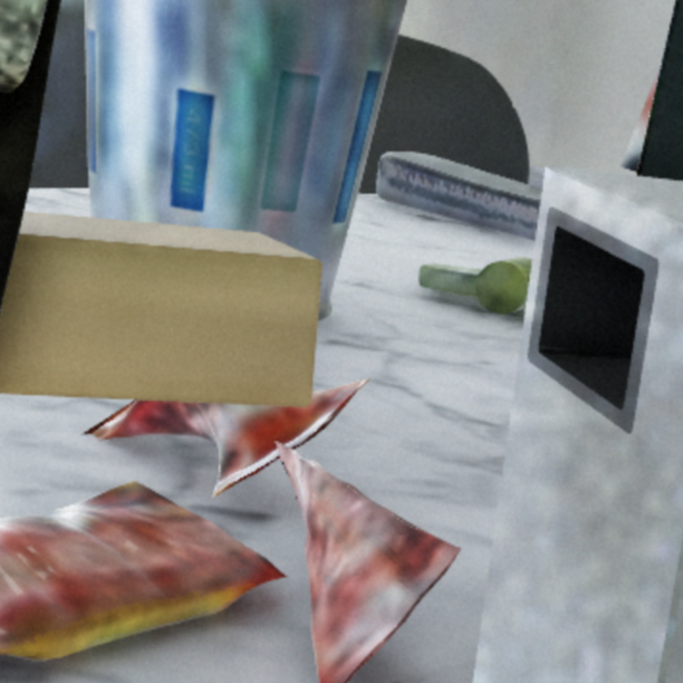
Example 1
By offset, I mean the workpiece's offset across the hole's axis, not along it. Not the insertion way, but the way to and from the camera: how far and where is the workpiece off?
1 mm too close to the camera
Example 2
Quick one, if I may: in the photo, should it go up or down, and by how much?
Up, 3 mm
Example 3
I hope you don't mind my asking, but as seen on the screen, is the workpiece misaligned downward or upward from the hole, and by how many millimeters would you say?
Downward, 3 mm
